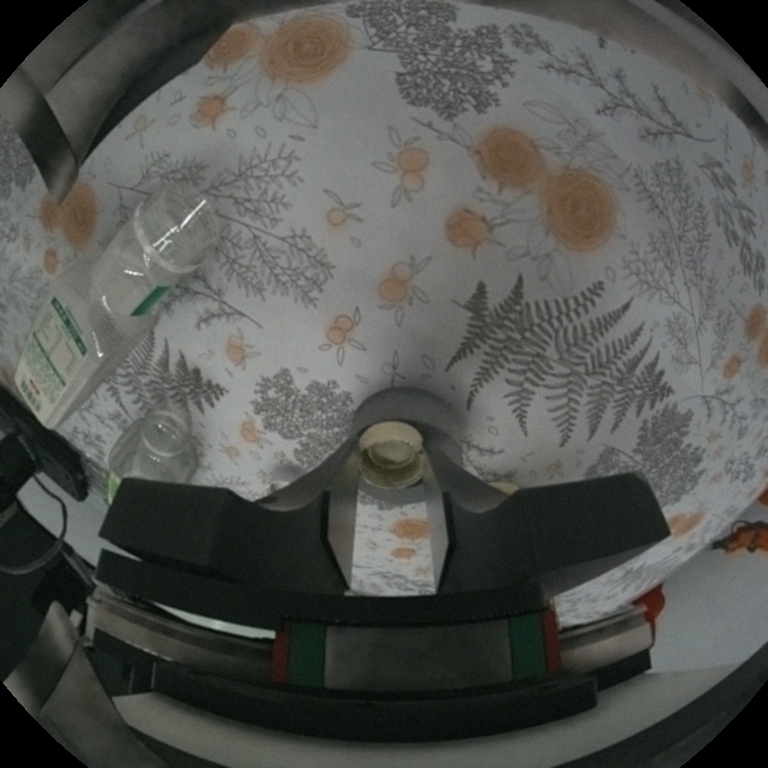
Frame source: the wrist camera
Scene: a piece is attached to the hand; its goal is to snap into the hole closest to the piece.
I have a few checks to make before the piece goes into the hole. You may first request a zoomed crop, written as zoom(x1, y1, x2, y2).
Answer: zoom(320, 310, 540, 530)
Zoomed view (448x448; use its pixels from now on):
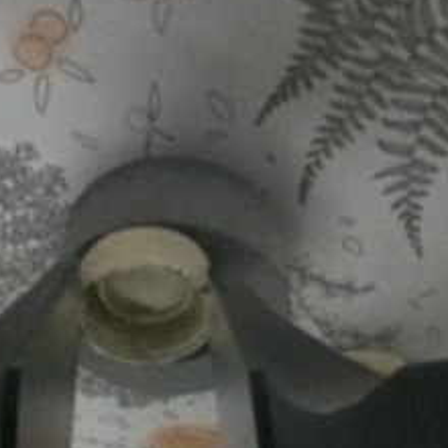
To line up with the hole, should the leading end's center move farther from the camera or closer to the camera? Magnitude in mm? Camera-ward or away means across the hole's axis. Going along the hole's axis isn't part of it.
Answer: farther, 19 mm
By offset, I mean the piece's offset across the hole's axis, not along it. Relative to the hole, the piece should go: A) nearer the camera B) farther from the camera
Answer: B
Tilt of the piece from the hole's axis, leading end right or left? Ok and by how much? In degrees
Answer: left, 3°
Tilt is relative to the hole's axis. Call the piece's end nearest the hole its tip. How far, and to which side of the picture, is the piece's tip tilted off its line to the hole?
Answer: 3° to the left
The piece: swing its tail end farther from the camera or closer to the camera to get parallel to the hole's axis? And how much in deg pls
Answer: 0°
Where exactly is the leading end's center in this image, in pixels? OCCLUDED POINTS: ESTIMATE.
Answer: (145, 278)
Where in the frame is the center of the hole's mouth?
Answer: (167, 321)
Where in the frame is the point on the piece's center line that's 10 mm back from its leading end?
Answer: (145, 307)
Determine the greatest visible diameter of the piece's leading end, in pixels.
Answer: 131 px
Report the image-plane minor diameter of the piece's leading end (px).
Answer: 98 px
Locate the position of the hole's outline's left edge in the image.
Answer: (103, 315)
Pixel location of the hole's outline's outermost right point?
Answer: (231, 325)
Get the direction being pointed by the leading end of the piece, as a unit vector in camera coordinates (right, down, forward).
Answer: [0.03, -0.51, 0.86]
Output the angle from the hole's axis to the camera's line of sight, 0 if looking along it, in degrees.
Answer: 45°
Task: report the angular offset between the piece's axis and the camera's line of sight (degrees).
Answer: 41°
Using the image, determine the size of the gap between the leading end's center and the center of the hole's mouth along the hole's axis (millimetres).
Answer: 5 mm
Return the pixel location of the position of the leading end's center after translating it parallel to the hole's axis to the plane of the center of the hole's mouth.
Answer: (147, 262)
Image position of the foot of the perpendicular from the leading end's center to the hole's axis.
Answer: (166, 336)
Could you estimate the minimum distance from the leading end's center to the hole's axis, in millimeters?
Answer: 20 mm
